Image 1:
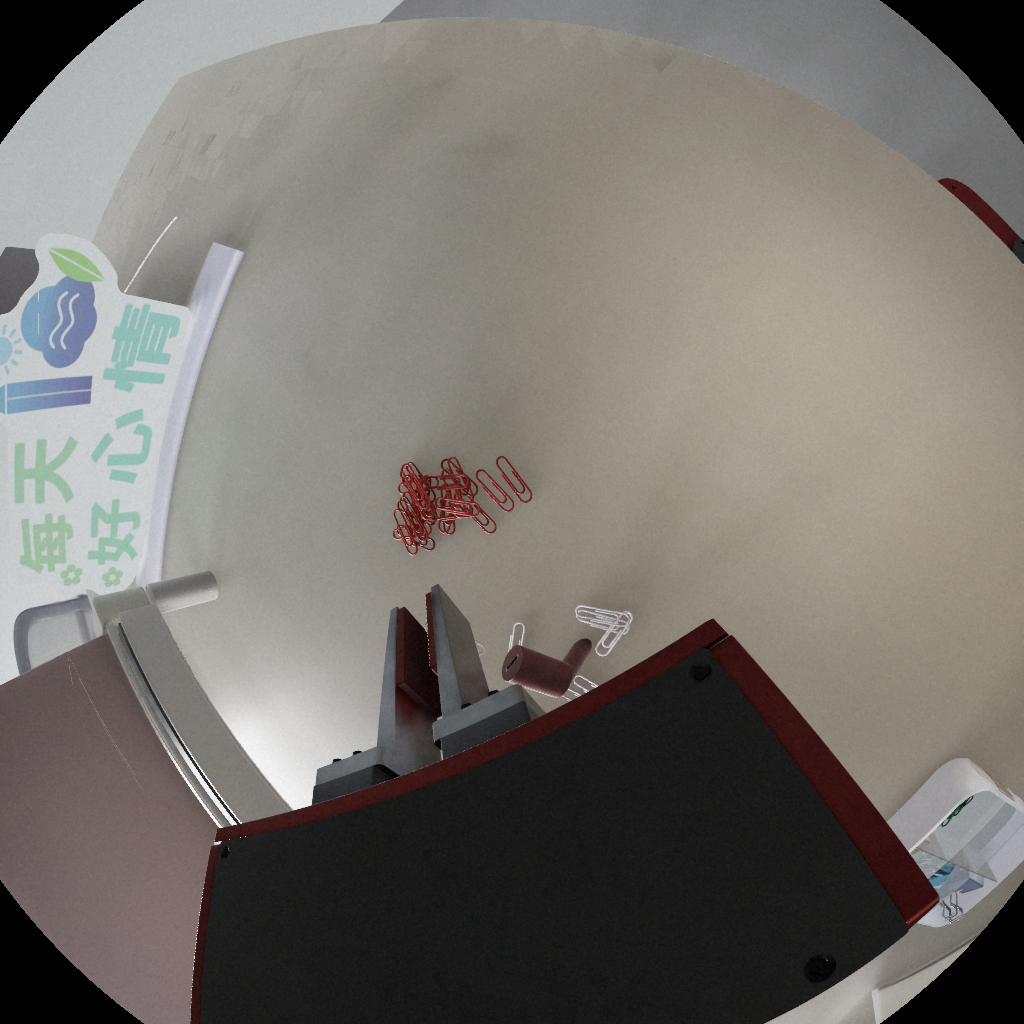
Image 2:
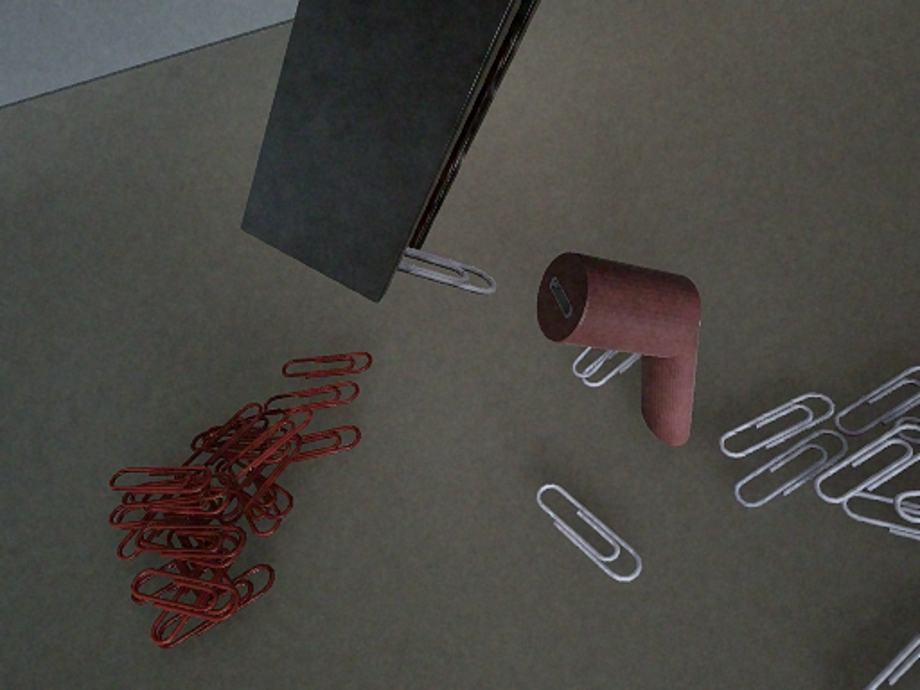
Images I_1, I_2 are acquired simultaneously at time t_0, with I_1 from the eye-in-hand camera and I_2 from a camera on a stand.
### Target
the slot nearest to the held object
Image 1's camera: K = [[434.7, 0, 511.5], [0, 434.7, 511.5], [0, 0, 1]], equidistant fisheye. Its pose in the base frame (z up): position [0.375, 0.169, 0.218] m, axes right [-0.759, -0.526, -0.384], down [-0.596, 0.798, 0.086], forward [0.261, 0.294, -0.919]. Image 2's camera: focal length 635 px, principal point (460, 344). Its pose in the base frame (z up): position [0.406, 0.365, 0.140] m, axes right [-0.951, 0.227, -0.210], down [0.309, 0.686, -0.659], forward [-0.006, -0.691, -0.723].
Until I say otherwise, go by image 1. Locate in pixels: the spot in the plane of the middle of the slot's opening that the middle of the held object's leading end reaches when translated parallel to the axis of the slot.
(511, 663)
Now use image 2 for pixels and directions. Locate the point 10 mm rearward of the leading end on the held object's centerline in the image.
(446, 271)
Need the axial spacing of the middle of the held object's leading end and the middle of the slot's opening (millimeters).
14.3
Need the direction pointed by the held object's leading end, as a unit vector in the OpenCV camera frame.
[0.90, 0.23, 0.36]
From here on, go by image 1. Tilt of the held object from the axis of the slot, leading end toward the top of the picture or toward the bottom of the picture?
down
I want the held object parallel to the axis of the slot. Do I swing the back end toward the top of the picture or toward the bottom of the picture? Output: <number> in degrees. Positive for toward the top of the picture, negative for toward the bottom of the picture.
-3.4
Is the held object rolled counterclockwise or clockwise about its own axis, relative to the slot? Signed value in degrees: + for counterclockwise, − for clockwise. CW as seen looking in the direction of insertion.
3.2
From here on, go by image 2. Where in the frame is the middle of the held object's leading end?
(496, 286)
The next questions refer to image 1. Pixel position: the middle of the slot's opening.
(512, 662)
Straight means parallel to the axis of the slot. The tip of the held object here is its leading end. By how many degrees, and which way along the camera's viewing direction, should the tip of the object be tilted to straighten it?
6.3° toward the camera
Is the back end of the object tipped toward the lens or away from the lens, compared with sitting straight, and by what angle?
Toward the lens, 6.3°
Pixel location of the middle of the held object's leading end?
(483, 653)
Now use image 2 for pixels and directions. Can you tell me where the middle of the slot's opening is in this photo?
(560, 296)
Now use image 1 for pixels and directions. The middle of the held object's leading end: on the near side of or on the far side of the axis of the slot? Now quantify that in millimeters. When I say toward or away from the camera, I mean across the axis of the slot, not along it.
0.1 mm to the far side
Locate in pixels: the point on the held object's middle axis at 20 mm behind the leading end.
(445, 634)
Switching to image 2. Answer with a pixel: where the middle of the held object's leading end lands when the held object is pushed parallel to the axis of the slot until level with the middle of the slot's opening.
(561, 297)
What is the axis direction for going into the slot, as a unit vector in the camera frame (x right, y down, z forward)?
[0.90, 0.11, 0.41]
